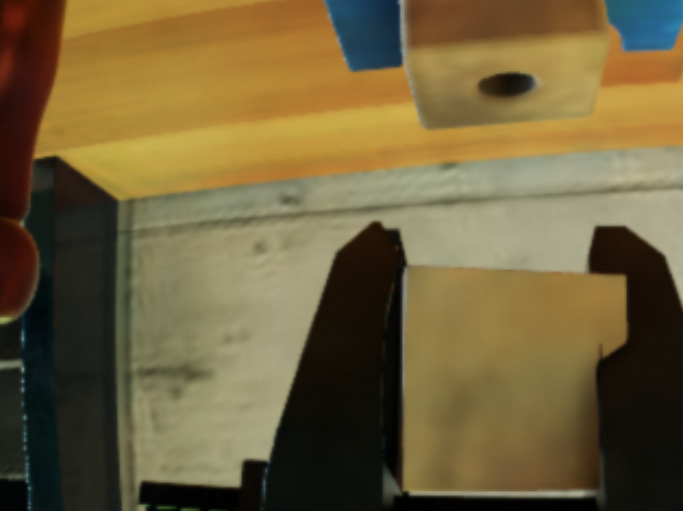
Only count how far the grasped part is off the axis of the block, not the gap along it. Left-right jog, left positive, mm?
-4 mm

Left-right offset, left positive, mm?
4 mm

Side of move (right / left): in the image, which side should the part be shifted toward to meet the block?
Right

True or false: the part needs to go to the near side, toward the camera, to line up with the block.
True

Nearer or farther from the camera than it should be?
farther

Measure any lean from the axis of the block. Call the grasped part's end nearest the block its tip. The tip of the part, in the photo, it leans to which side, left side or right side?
right

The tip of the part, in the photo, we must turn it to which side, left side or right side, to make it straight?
left

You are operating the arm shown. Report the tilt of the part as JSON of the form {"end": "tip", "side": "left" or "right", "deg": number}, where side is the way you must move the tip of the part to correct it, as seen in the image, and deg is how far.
{"end": "tip", "side": "left", "deg": 5.5}

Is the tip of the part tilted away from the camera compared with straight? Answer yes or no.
no

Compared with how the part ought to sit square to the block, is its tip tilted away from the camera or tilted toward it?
Toward it
